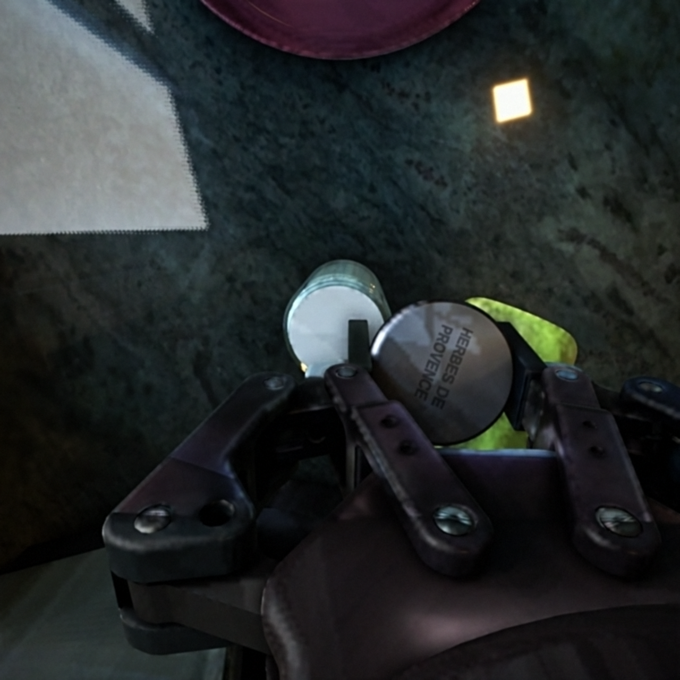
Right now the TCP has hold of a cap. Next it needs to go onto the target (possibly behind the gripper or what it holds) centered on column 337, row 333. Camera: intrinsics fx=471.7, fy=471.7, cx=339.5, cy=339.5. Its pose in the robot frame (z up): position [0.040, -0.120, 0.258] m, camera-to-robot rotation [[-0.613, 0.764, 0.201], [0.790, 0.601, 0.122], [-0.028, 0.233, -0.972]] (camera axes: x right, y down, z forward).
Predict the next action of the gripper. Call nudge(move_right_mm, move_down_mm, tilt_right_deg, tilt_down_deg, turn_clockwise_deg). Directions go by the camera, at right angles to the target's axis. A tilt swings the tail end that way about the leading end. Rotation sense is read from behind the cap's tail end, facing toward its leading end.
nudge(-32.8, -5.6, 0, 13, 0)

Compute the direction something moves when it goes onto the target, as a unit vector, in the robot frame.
[0.00, 0.00, -1.00]

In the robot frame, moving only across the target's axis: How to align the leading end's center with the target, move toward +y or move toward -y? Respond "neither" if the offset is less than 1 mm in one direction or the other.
-y

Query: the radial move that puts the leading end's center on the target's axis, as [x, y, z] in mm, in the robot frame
[15.7, -29.4, 0.0]
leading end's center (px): (434, 368)
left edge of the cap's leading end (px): (365, 367)
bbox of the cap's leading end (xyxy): [366, 300, 502, 435]
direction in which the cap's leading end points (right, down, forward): [0.02, -0.01, 1.00]
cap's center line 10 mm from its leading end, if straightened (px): (439, 377)
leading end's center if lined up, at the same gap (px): (334, 351)
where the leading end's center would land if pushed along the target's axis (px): (422, 348)
